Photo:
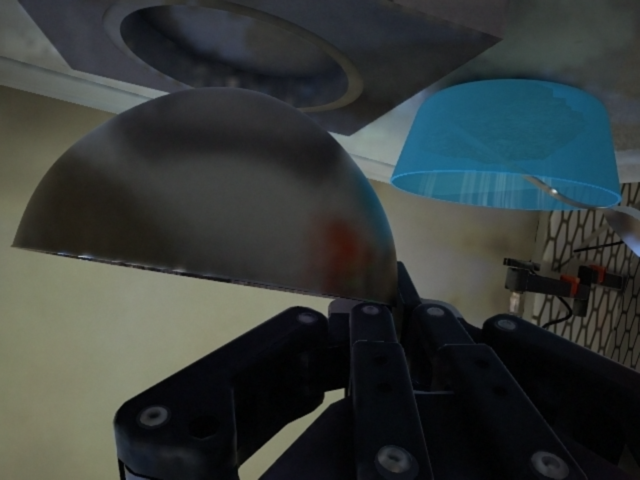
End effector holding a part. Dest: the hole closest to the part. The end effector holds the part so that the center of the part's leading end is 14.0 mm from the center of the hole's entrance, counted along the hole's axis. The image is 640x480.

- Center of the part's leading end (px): x=252, y=110
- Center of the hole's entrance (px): x=239, y=68
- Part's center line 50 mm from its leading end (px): x=226, y=244
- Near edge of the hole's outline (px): x=245, y=15
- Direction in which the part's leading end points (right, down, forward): [0.16, -0.98, 0.14]
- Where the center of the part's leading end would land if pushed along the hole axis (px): x=258, y=73
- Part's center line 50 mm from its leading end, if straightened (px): x=228, y=245
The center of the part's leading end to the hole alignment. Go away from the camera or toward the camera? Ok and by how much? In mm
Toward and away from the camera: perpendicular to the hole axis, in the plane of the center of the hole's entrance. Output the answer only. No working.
Toward, 0.1 mm
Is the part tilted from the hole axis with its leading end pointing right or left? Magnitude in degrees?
Right, 1°
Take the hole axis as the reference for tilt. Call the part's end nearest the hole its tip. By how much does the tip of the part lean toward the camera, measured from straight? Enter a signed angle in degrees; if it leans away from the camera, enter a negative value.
-6°
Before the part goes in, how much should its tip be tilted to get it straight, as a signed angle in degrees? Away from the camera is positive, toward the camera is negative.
-6°
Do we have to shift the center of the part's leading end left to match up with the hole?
Yes
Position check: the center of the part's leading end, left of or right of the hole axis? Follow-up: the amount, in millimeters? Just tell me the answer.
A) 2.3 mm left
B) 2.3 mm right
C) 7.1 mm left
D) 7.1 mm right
D
